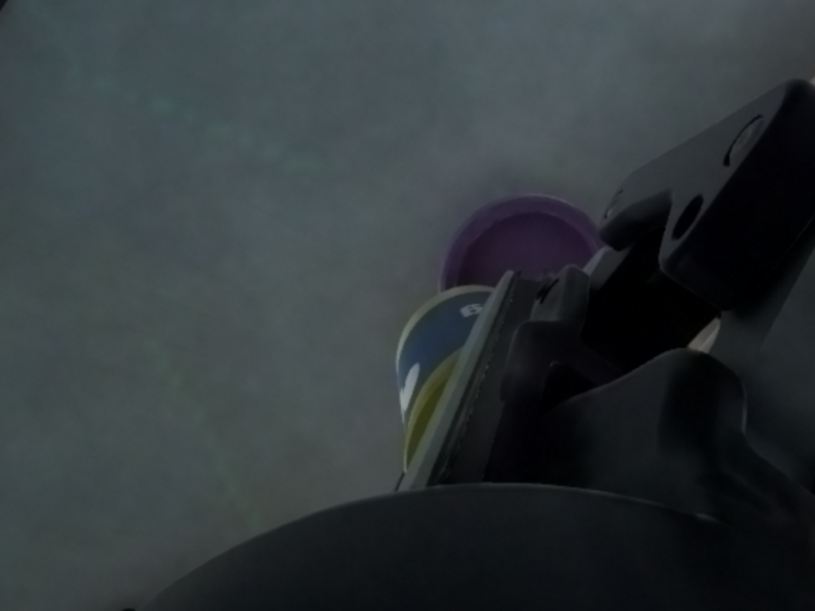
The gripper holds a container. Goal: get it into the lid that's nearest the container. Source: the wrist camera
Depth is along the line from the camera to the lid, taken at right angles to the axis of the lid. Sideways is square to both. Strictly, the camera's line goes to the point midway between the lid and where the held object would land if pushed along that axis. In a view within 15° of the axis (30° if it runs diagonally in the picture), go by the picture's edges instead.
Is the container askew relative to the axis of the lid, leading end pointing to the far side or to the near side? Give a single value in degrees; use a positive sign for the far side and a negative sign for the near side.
-1
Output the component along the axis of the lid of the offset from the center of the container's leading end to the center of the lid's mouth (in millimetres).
16.4 mm
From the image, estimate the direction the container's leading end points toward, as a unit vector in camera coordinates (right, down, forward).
[-0.17, -0.13, 0.98]
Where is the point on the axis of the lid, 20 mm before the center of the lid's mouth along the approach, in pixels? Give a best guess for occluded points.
(552, 314)
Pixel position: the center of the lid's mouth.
(531, 288)
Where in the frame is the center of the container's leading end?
(468, 355)
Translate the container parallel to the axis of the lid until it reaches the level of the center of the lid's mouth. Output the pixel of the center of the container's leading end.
(457, 330)
